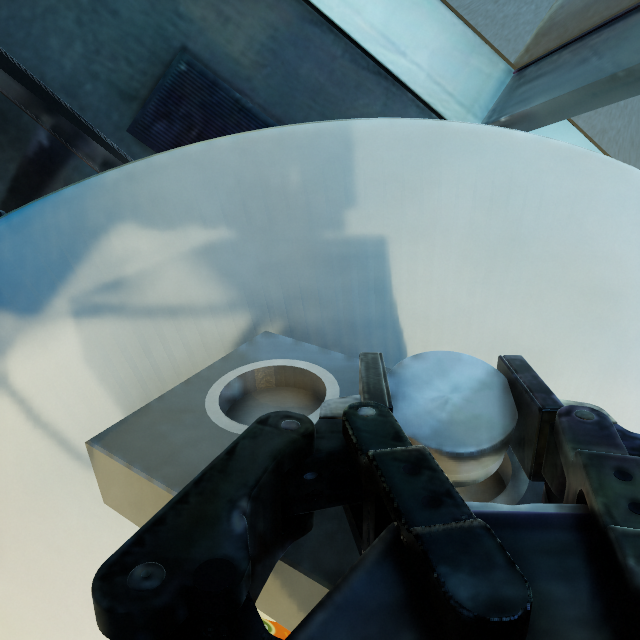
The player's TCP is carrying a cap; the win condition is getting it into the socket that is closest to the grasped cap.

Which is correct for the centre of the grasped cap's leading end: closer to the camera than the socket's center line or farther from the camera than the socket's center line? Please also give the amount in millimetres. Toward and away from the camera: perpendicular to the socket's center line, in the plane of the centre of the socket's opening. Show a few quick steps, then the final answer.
Leading end at (442, 433), socket at (441, 458)
Gap along the axis ≈ 5.2 mm
Pushed straight in, it lands at (441, 447)
Its miss has a component of 11.3 px farther from the camera
Scale that way ≈ 2.12 px/mm
Offset = 11.3 / 2.12 = 5.3 mm
=> farther, 5.3 mm
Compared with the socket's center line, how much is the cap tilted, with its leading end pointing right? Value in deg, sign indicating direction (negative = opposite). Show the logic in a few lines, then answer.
Leading end at (442, 433)
10 mm back along its center line: (445, 413)
If it were straight, that would be at (444, 407)
The difference has a component of 2.0 px right
At about 3.42 px/mm, that's 2.0 / 3.42 = 0.6 mm
Its tail end leans asin(0.6 / 10) = 3° that way, so its leading end points left
=> -3
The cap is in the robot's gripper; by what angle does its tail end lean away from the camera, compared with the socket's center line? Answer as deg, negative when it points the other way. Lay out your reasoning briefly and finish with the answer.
If it were straight, the cap would be seen about 52° from end-on
It's seen about 39° from end-on
Its tail end leans 52 - 39 = 13° closer to the camera, so its leading end points farther from the camera
=> -13
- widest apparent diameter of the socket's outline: 137 px
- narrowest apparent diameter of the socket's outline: 90 px
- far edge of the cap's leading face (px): (446, 389)
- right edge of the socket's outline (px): (511, 467)
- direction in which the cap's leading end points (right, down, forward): [0.05, 0.77, 0.64]
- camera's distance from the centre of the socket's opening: 17.1 cm
